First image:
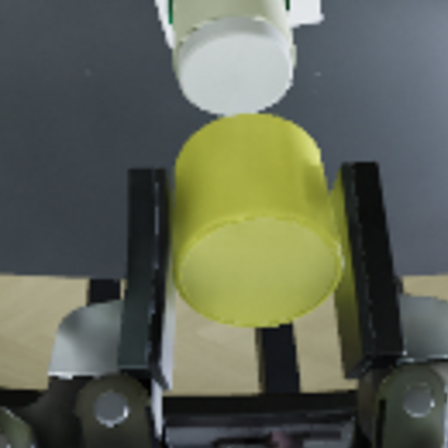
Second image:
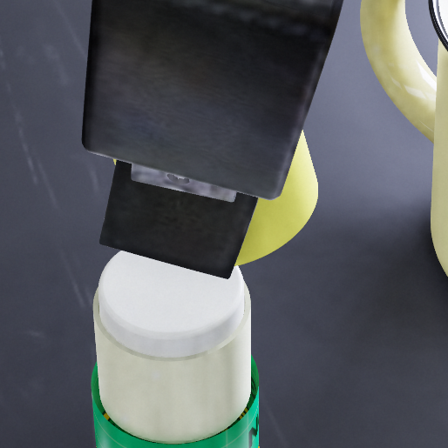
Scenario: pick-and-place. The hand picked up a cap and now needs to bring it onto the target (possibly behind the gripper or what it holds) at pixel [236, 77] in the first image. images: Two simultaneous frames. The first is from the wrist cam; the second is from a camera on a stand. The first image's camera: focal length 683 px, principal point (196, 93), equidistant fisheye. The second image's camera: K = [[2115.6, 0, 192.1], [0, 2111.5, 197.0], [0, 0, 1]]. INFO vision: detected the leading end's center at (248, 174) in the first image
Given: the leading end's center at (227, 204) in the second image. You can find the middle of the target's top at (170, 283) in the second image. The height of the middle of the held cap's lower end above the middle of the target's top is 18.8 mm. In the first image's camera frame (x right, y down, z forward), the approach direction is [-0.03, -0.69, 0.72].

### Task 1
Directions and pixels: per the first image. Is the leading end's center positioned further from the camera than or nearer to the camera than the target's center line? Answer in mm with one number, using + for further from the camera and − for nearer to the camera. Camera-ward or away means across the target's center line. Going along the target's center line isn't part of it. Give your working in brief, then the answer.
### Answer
The first image: leading end at (248, 174), target at (236, 77)
The second image: leading end at (227, 204), target at (170, 283)
Let g be the gap along the axis, d the offset away from the first image's camera, and s the offset to the right in the first image
s ≈ 0.3 mm
In the first image it looks 20.0 mm out along the axis: 0.68 g + 0.73 d = 20.0
In the second image it looks 9.7 mm across the axis (right is positive): 0.99 d + 0.16 s = 9.7
Solving: g = 18.9 mm, d = 9.7 mm
Answer: 9.7
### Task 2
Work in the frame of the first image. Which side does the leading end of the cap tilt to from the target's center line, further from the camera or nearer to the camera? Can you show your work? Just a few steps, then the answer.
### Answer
If it were straight, the cap would be seen about 51° from end-on
It's seen about 38° from end-on
Its back end leans 51 - 38 = 13° nearer to the camera, so its leading end points further from the camera
Answer: Further
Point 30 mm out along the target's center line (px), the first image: (248, 187)
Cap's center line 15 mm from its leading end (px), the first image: (253, 222)
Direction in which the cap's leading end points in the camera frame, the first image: [0.00, -0.52, 0.85]
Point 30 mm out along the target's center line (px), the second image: (165, 151)
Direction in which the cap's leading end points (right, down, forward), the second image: [0.24, 0.73, 0.64]
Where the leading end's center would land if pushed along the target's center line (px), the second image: (228, 285)
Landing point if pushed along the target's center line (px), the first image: (241, 109)
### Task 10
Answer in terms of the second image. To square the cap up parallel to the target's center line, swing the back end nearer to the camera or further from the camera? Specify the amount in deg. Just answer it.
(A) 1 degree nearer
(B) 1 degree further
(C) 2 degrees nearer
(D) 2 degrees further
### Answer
C
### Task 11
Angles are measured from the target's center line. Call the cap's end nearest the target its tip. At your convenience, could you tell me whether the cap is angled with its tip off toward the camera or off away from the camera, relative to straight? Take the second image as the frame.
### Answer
Toward
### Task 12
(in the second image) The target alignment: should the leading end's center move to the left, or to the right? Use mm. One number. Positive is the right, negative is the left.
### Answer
-9.8
